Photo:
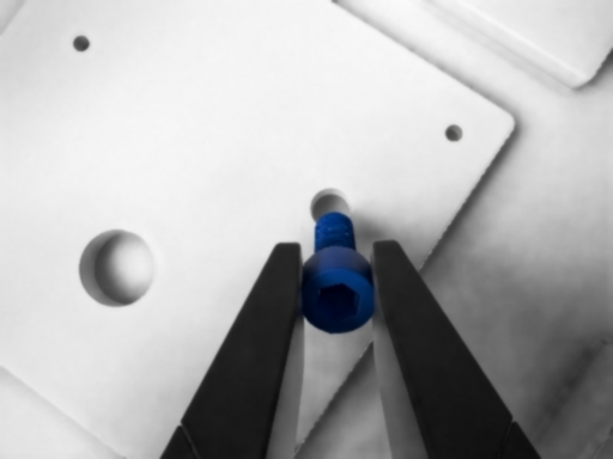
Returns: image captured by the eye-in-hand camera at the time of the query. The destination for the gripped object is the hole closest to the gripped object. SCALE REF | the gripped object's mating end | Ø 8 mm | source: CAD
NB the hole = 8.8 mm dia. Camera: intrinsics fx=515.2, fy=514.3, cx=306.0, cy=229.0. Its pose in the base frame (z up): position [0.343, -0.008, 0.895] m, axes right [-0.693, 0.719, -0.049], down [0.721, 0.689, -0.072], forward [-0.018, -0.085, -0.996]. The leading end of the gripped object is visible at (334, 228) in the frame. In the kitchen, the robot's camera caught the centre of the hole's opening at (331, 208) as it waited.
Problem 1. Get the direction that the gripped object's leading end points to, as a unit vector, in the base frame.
[-0.34, -0.35, -0.87]

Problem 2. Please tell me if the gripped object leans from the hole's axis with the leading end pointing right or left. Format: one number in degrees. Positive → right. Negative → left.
-1

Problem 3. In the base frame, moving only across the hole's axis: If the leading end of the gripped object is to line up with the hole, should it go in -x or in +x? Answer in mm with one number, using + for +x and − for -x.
-3

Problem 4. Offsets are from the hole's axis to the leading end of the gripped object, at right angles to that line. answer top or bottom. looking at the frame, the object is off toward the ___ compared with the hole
bottom

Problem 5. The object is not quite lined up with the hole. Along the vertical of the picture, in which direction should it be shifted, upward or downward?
Upward

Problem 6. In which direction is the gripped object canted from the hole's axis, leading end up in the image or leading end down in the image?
Up

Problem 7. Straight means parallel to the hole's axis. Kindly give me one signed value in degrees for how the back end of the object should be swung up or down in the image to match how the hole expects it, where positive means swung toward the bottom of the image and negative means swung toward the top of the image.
-29°

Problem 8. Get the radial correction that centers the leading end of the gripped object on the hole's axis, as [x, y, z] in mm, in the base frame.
[-3.1, -3.8, 0.0]
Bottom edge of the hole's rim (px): (331, 228)
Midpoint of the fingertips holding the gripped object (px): (330, 259)
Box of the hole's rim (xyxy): [311, 188, 351, 228]
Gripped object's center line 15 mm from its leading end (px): (335, 263)
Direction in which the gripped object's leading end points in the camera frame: [0.03, -0.43, 0.90]
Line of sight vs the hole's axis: 6°

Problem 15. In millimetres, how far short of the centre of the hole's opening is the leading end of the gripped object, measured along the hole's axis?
Can't tell exactly when looking along the axis: probably 0 to 10 mm. A side view would settle it.
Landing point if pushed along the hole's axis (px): (333, 230)
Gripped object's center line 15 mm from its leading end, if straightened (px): (334, 222)
